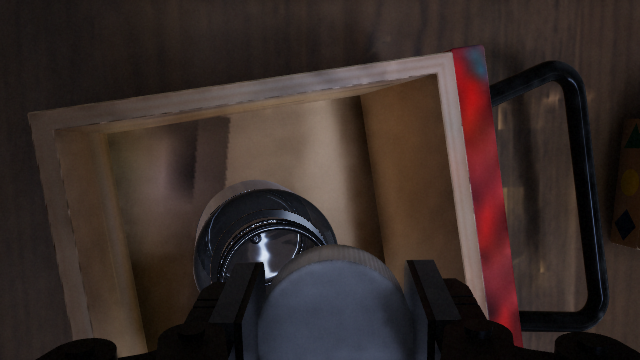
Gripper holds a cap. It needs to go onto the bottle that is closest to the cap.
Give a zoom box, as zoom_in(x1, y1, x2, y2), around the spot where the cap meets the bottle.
zoom_in(190, 50, 500, 360)
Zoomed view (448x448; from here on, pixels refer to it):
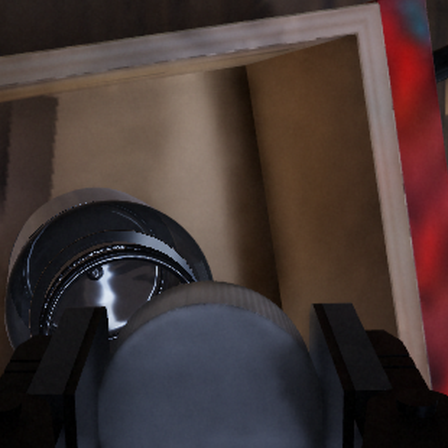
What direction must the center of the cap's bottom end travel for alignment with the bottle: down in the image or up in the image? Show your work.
Leading end at (209, 382), bottle at (128, 336)
Gap along the axis ≈ 12.1 mm
Pushed straight on, it lands at (196, 364)
Its miss has a component of 31.8 px down in the image
Scale that way ≈ 5.2 px/mm
Offset = 31.8 / 5.2 = 6.1 mm
Answer: up
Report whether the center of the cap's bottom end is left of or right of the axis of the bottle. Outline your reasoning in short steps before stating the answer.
Leading end at (209, 382), bottle at (128, 336)
Gap along the axis ≈ 12.1 mm
Pushed straight on, it lands at (196, 364)
Its miss has a component of 68.3 px right
Scale that way ≈ 5.22 px/mm
Offset = 68.3 / 5.22 = 13.1 mm
Answer: right
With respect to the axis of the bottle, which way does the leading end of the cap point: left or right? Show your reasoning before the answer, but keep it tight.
Leading end at (209, 382)
10 mm back along its center line: (209, 400)
If it were straight, that would be at (221, 398)
The difference has a component of 12.0 px left
At about 5.86 px/mm, that's 12.0 / 5.86 = 2.0 mm
Its tail end leans asin(2.0 / 10) = 12° that way, so its leading end points right
Answer: right
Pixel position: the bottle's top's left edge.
(39, 339)
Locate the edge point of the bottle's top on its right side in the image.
(213, 332)
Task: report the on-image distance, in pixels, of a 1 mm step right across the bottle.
5.3
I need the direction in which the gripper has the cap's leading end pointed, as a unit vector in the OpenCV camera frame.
[0.02, -0.09, 1.00]
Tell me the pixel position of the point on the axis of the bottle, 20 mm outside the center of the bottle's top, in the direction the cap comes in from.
(142, 362)
